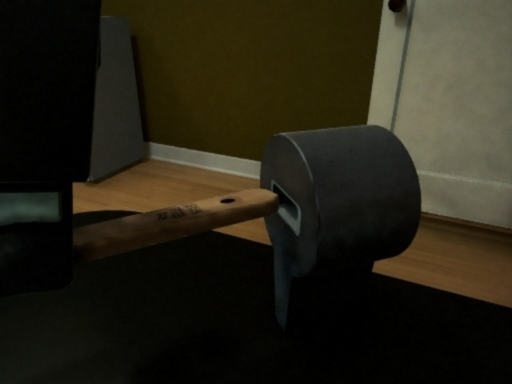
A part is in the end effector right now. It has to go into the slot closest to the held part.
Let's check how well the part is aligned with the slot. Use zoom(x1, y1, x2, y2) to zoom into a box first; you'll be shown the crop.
zoom(60, 104, 340, 384)
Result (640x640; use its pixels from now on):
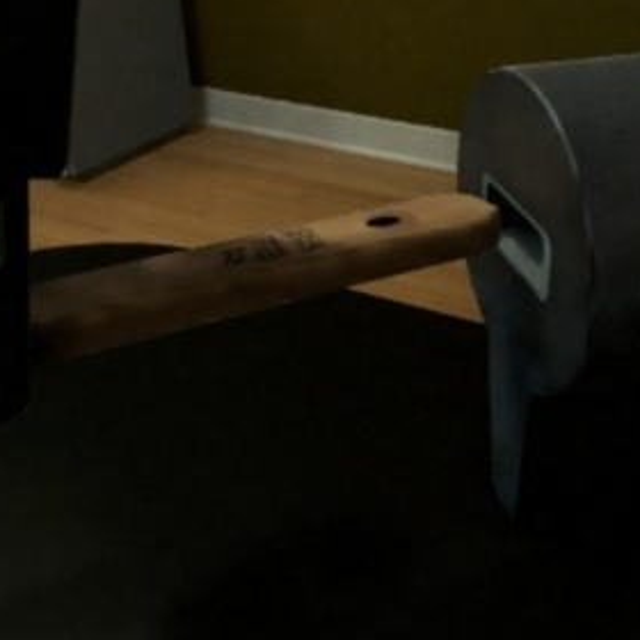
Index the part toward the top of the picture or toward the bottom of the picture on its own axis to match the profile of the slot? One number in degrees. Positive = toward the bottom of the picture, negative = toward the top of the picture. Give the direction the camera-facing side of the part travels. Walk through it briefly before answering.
Across its leading end, its midline runs from (488, 199) to (491, 232)
Matched to the slot, that would run from (490, 200) to (489, 231)
So it's rolled about 12° toward the top of the picture
Answer: 12
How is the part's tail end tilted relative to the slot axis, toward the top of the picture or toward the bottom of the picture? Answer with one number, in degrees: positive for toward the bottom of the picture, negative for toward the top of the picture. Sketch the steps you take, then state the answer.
Leading end at (490, 215)
50 mm back along its center line: (220, 274)
If it were straight, that would be at (215, 258)
The difference has a component of 16.6 px toward the bottom of the picture
At about 6.03 px/mm, that's 16.6 / 6.03 = 2.8 mm
Its tail end leans asin(2.8 / 50) = 3° that way, so its leading end points toward the top of the picture
Answer: 3
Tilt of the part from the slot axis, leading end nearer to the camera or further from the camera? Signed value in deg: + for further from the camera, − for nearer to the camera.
5
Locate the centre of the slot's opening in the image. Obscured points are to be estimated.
(512, 233)
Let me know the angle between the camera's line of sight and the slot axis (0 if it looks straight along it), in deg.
68°
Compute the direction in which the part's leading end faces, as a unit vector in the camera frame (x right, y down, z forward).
[0.90, -0.18, 0.39]
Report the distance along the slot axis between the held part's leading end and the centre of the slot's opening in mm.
4.3 mm
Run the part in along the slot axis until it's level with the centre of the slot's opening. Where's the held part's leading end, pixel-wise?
(511, 212)
